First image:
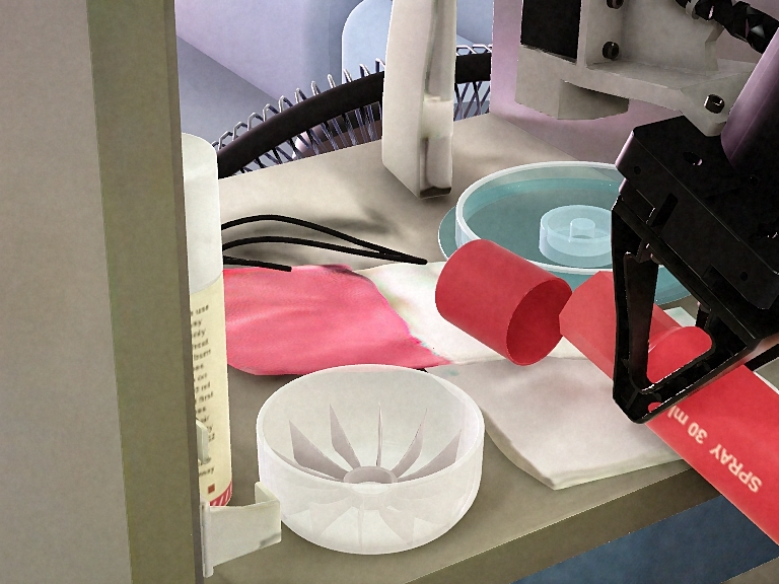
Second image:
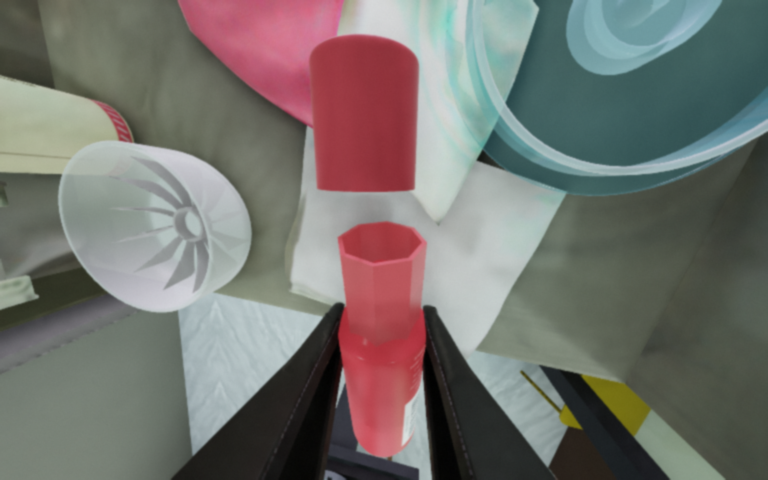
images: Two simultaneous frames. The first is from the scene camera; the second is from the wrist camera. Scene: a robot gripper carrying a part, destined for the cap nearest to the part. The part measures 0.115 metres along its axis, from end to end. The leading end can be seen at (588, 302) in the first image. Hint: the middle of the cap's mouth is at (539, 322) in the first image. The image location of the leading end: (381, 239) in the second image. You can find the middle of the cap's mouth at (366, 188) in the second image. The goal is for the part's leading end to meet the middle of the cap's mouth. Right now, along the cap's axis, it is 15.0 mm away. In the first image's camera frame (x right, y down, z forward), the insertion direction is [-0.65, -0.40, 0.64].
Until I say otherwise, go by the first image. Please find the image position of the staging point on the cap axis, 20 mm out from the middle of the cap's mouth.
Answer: (581, 346)
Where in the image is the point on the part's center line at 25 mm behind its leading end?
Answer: (639, 347)
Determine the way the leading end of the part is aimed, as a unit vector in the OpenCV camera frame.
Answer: [-0.62, -0.59, 0.52]
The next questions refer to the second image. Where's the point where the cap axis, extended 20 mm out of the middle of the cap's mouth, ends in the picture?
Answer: (367, 242)
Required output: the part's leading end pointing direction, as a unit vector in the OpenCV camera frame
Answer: [-0.01, -0.87, -0.49]
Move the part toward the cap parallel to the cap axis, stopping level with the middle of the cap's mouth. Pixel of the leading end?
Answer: (381, 191)
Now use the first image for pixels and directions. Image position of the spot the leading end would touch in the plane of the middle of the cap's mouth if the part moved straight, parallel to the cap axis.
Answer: (556, 285)
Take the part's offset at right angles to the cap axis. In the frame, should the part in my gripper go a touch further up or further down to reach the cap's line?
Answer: down
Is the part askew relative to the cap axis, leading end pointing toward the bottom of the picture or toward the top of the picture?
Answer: Up
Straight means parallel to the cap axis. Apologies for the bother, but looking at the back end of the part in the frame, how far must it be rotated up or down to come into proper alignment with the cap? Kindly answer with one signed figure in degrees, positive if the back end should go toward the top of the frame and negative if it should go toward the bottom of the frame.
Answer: +10.8°
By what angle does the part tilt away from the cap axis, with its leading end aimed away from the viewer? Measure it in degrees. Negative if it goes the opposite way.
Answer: -7.4
